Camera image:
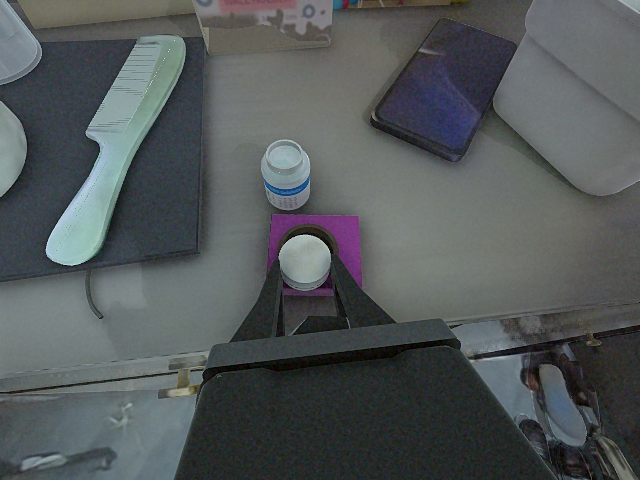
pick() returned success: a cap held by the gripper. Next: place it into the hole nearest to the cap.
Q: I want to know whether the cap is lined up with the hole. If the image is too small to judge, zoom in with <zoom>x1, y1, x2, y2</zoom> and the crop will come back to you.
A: <zoom>210, 180, 380, 350</zoom>
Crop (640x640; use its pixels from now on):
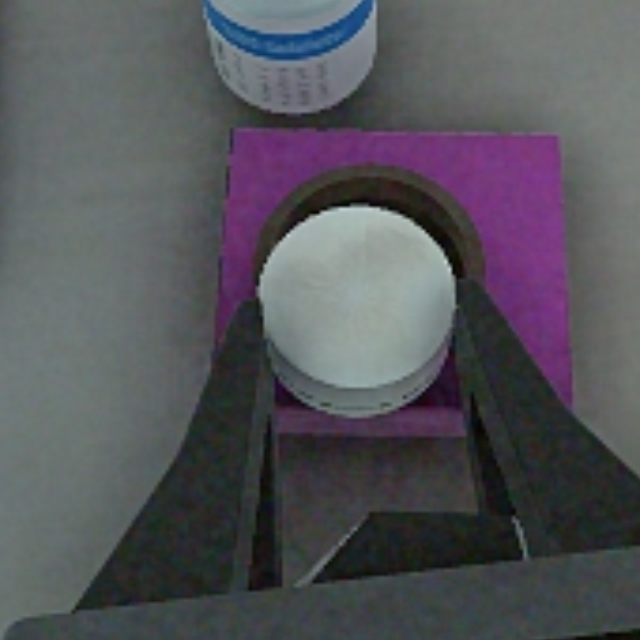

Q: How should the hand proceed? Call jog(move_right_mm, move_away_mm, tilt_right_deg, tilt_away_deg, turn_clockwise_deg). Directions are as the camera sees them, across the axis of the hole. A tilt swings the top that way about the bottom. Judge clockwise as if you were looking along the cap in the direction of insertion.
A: jog(2.1, 11.2, -1, 0, 0)
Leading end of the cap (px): [357, 323]
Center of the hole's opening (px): [369, 265]
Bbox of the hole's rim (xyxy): [268, 176, 469, 361]
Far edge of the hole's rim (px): [367, 176]
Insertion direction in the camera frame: [-0.03, 0.42, 0.91]
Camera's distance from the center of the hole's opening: 17.7 cm
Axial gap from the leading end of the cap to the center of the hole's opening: 0.0052 m
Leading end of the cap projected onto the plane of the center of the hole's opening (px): [357, 335]
